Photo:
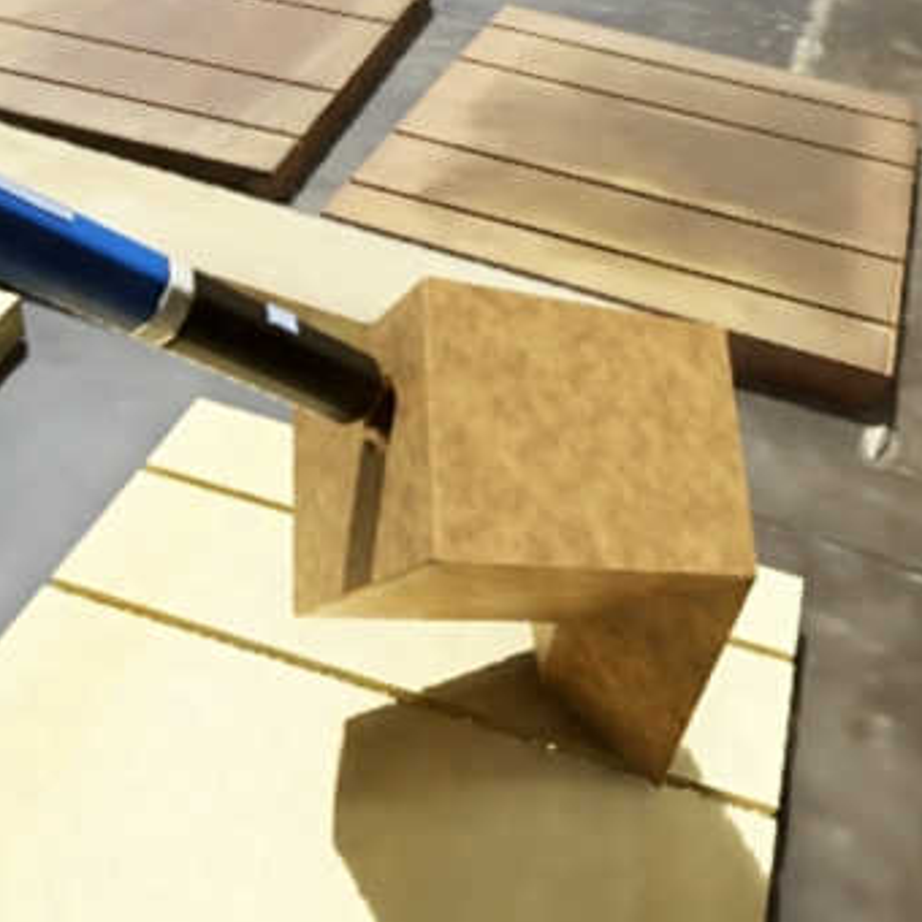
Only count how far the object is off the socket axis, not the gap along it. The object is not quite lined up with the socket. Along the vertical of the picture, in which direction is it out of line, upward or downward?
Upward
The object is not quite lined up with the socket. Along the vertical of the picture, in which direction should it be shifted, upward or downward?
Downward
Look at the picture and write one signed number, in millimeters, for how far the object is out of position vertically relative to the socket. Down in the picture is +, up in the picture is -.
-1.8 mm
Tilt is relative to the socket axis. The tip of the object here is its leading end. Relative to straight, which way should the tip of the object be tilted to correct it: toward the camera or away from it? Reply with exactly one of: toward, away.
toward
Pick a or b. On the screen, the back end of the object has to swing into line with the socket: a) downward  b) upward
a
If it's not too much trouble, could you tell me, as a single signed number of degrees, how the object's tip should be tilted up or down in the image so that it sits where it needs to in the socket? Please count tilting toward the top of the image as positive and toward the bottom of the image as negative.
+16°
